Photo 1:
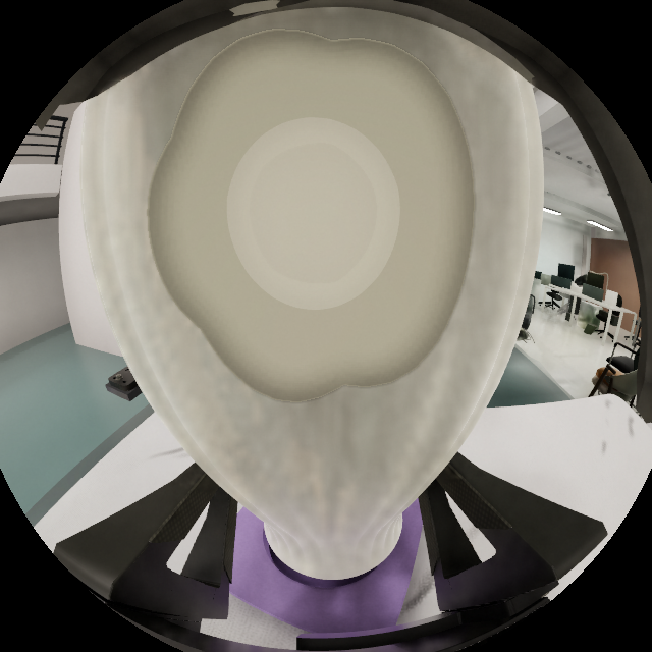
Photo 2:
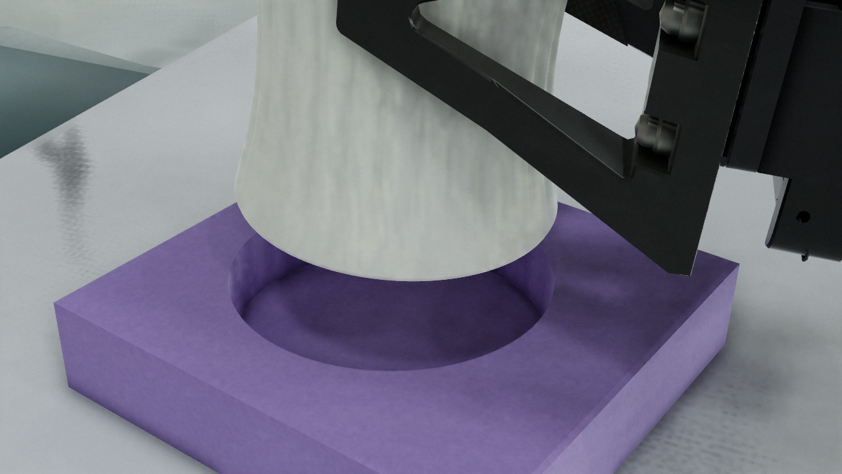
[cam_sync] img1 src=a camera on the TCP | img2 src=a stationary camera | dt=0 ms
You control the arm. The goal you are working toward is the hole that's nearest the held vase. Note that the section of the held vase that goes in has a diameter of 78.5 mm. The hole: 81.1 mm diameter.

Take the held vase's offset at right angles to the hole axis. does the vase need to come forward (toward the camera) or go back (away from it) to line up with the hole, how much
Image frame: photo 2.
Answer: forward, 4.1 mm
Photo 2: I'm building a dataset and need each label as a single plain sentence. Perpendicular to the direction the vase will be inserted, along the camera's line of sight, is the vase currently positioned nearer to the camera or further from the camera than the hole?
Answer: It is positioned further from the camera.
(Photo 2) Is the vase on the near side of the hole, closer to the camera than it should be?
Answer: No
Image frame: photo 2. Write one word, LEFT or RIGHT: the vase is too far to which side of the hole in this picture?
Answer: RIGHT
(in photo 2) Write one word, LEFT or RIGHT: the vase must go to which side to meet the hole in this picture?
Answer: LEFT
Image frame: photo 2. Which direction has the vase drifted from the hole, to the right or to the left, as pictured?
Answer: It has drifted to the right.
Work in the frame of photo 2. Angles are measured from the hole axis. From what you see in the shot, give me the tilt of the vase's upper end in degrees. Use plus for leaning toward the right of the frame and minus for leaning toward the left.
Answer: 4°
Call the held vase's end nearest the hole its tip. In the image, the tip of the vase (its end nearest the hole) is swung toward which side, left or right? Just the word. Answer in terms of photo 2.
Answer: left
